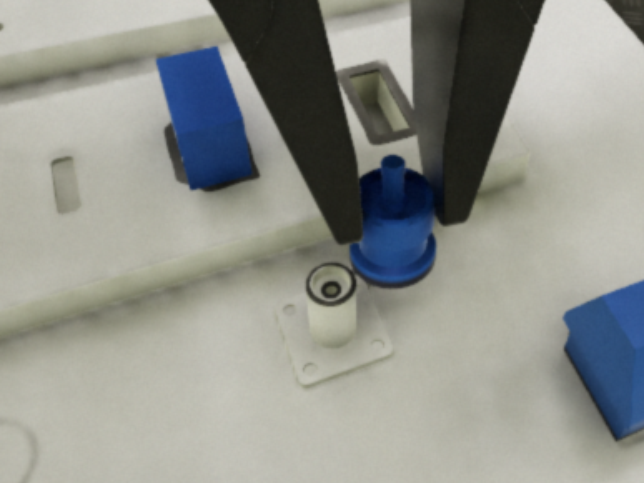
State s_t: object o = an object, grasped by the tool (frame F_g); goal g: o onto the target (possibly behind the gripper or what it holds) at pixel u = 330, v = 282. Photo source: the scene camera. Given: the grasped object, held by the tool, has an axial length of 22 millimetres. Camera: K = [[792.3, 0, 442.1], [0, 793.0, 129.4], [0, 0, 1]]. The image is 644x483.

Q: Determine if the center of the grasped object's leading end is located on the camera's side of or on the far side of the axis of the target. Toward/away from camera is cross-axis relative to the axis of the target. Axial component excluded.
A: Far side

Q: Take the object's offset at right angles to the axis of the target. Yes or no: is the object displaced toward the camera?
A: No

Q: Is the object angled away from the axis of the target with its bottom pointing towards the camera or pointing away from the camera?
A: Towards

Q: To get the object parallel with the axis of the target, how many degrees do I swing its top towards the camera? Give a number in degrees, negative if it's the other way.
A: 6.1

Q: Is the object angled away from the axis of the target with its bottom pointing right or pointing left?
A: Right

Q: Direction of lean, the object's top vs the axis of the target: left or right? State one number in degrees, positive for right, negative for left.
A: -1.5

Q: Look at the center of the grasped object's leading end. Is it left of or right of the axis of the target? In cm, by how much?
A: Right, 1.0 cm

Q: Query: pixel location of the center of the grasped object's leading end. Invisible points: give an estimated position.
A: (392, 255)

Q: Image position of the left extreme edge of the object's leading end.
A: (349, 257)

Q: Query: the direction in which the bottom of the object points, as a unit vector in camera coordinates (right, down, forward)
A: [-0.04, 0.75, 0.66]

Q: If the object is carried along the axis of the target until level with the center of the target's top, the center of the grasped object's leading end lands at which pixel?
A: (392, 261)
